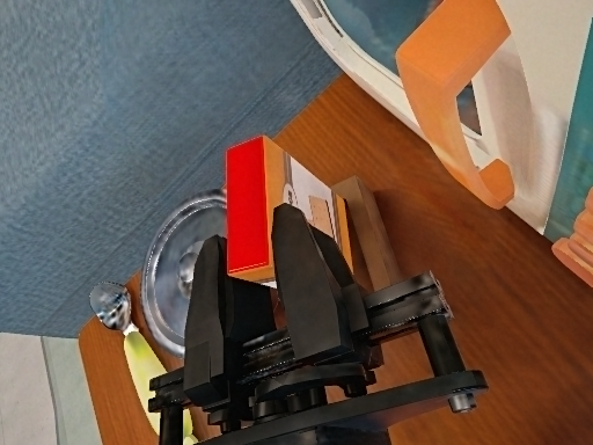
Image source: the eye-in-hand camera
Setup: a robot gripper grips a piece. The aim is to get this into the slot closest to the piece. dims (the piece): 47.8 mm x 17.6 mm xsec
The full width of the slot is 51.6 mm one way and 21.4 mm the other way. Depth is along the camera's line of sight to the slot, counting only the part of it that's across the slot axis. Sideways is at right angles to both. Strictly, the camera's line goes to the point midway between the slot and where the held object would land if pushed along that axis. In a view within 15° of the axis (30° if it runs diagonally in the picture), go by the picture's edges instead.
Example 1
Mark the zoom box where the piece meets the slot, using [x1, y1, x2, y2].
[240, 130, 450, 340]
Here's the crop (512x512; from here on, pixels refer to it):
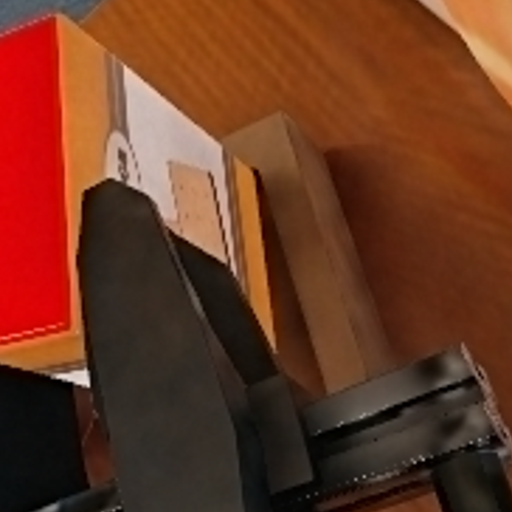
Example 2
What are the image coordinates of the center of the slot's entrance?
x=244, y=296
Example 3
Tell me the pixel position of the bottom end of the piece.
x=229, y=291
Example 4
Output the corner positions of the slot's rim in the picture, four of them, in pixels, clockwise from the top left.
x=169, y=204, x=257, y=165, x=331, y=403, x=230, y=437
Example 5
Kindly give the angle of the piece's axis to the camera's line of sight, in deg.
27
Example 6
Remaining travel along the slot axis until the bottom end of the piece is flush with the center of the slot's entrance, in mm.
2.8 mm
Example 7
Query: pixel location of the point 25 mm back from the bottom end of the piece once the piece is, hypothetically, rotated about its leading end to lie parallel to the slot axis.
x=174, y=263
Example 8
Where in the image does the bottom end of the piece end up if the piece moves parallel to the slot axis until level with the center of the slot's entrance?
x=235, y=294
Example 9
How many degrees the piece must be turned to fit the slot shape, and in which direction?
9° counterclockwise
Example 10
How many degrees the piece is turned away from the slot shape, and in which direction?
9° clockwise
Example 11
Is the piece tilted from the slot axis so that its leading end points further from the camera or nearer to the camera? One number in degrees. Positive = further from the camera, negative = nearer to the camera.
-1
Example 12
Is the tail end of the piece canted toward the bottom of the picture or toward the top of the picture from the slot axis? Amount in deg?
1° up
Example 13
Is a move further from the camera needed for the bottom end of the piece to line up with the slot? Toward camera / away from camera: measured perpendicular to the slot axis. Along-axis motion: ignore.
no
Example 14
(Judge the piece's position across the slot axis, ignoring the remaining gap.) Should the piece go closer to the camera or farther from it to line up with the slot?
Closer
